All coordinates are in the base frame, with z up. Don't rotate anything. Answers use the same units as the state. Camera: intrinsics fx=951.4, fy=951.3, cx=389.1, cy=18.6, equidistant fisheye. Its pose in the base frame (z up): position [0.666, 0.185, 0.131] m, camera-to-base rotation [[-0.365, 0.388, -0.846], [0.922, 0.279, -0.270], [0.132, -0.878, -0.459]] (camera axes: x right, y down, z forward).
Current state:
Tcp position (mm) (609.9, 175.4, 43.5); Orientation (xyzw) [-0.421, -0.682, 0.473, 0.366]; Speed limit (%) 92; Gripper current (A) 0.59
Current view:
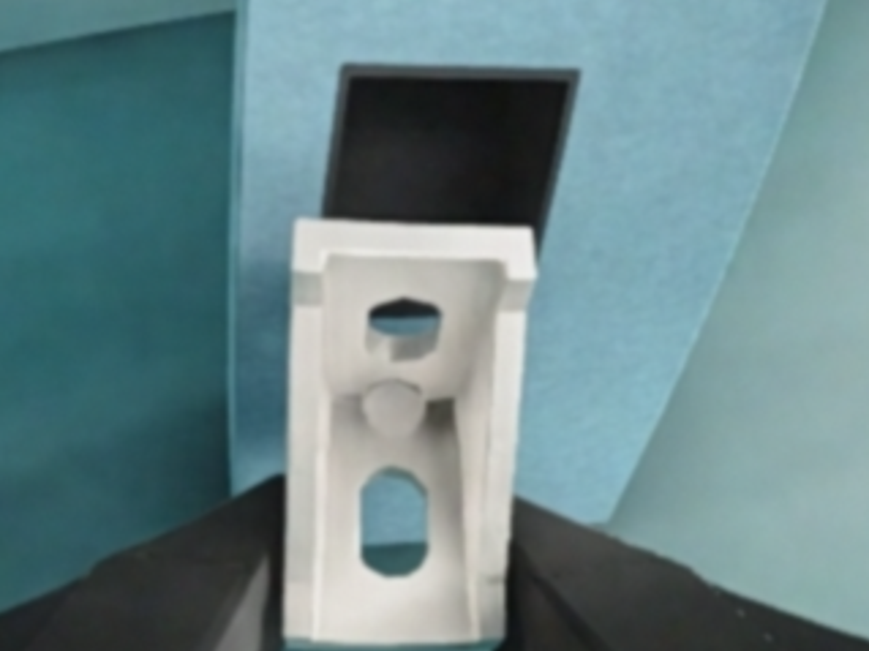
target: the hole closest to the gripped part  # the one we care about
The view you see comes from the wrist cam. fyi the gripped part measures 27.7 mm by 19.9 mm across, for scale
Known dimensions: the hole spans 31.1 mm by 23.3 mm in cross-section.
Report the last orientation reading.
[-0.421, -0.682, 0.473, 0.366]
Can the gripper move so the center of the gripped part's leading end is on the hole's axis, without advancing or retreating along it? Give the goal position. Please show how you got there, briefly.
Now at (609.9, 175.4, 43.5)
Move by (-3.3, 5.8, -0.2)
x: 609.9 - 3.3 = 606.6
y: 175.4 + 5.8 = 181.2
z: 43.5 - 0.2 = 43.3
Final answer: (606.6, 181.2, 43.3)
